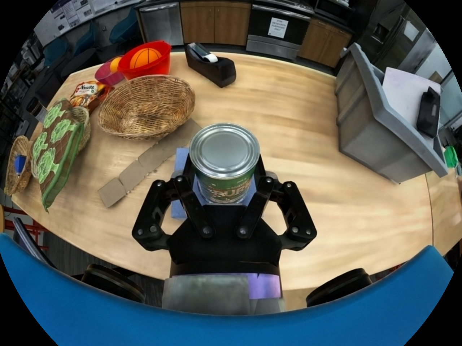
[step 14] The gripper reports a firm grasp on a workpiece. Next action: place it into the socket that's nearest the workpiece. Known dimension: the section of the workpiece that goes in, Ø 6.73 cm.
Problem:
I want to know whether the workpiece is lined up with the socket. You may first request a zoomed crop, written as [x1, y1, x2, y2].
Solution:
[170, 130, 290, 250]
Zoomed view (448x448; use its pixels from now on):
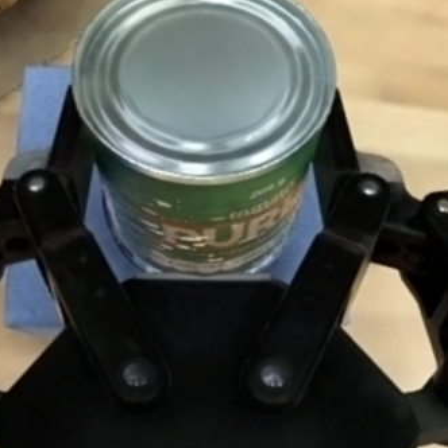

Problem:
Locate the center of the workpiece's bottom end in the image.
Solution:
(202, 198)

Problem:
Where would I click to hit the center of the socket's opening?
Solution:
(200, 191)

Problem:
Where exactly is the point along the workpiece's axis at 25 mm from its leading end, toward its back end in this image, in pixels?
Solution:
(203, 163)

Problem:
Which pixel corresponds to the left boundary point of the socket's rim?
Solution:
(102, 186)

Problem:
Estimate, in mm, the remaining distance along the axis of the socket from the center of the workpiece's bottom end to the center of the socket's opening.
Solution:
7 mm

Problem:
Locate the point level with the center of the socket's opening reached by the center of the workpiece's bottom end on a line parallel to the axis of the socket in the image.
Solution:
(202, 203)

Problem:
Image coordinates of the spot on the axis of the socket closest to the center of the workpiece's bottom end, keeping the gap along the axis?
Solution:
(201, 185)

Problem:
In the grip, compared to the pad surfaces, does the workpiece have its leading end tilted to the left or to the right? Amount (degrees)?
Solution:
right, 0.5°

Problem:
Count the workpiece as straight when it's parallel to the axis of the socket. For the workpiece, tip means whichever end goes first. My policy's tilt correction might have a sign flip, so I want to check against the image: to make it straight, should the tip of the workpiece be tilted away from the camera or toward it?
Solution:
The tip should be tilted away from the camera.

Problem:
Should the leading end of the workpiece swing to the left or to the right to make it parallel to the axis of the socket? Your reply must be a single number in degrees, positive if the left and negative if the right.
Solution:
1.1

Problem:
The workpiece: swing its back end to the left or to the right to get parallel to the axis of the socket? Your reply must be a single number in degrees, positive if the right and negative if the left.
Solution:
1.1

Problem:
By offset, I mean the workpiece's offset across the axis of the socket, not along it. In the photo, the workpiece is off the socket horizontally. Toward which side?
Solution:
The right side

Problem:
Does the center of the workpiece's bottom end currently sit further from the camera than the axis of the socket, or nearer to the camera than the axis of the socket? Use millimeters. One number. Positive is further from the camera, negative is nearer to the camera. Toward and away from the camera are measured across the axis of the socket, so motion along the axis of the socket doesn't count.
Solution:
-5

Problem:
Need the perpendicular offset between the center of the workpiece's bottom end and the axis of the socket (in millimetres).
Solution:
5 mm
